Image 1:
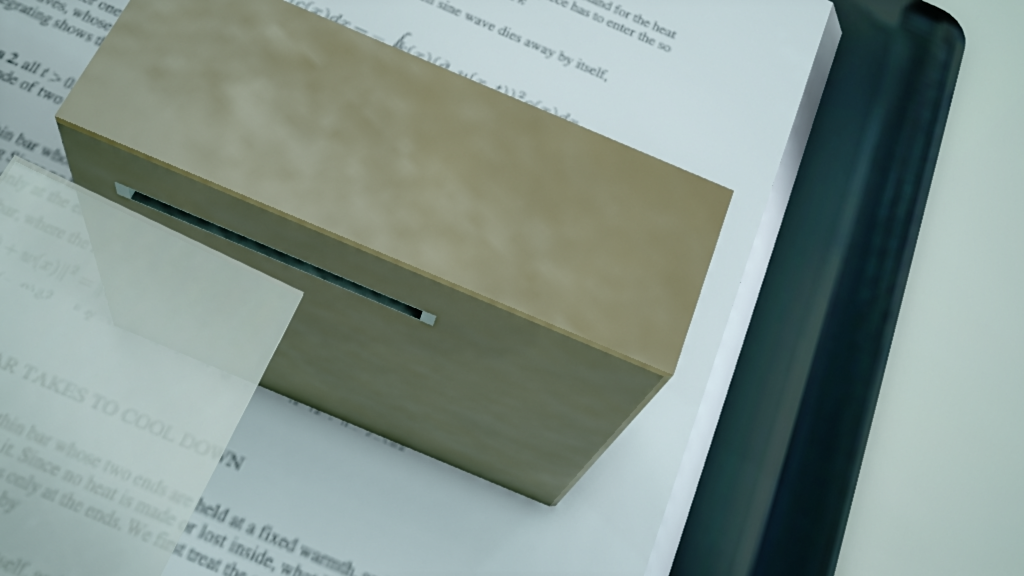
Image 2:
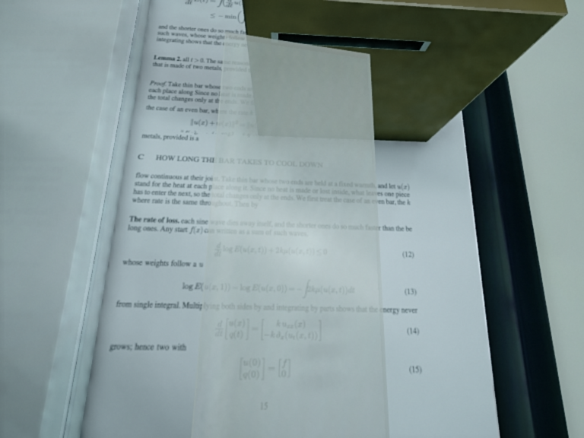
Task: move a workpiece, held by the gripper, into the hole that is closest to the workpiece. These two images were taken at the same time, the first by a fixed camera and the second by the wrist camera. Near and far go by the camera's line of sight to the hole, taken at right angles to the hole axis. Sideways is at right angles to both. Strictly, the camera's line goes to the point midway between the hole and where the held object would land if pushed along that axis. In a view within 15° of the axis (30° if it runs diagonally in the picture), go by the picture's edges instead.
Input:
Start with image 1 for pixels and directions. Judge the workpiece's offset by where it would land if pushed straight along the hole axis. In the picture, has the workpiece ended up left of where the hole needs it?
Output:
Yes

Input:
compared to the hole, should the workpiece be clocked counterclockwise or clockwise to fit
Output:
counterclockwise
